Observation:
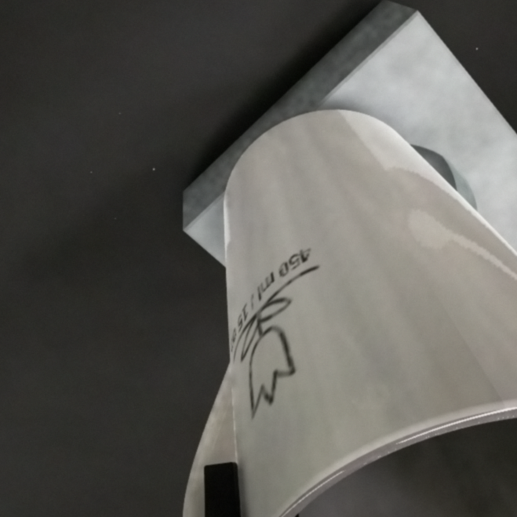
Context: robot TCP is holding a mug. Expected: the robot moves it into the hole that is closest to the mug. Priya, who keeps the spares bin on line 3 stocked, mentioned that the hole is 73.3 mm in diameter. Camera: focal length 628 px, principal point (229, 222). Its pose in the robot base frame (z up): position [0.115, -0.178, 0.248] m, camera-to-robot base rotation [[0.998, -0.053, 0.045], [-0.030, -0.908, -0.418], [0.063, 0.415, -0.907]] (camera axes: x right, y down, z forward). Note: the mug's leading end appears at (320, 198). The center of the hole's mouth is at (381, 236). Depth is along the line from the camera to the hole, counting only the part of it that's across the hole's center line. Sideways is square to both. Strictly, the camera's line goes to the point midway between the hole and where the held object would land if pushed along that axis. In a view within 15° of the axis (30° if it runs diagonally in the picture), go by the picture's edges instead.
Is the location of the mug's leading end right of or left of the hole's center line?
left
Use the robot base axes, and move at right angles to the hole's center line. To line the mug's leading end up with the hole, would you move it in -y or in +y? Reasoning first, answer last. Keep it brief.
Move right ≈ 12.1 mm, along [0.87, 0.50, 0.00]
Move away from the camera ≈ 29.6 mm, along [0.50, -0.87, 0.00]
y: 12.1 × 0.5 + 29.6 × -0.87 = -19.7 mm
So: -y
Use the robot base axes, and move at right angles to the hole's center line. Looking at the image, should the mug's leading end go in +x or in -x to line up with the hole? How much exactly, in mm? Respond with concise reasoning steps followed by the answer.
Move right ≈ 12.1 mm, along [0.87, 0.50, 0.00]
Move away from the camera ≈ 29.6 mm, along [0.50, -0.87, 0.00]
x: 12.1 × 0.87 + 29.6 × 0.5 = 25.3 mm
So: 25.3 mm +x
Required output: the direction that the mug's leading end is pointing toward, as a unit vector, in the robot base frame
[-0.04, 0.16, -0.99]
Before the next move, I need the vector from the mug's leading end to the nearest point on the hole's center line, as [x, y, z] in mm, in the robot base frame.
[25.3, -19.6, 0.0]
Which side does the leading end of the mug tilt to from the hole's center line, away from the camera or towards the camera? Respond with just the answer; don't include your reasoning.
towards
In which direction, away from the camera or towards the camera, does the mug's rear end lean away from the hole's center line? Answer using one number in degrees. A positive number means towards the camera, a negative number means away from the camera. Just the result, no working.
-9
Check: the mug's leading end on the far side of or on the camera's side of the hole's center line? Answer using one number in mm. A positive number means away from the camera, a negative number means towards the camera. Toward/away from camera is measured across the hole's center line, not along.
-29.6
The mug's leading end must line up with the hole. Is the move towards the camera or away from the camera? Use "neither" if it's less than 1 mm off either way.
away
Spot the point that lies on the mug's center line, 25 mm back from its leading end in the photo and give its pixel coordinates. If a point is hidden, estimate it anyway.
(337, 238)
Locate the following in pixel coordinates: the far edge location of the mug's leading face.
(359, 261)
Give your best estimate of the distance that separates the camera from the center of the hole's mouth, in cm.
24.4 cm
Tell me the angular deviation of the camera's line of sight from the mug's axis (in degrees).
35
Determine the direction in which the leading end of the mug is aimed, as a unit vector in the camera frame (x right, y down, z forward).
[-0.11, -0.55, 0.83]
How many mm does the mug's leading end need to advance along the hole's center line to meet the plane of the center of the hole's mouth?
6.3 mm
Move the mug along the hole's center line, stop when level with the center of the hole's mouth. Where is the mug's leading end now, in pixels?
(316, 191)
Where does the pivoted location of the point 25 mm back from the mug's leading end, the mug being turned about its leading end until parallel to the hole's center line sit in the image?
(335, 228)
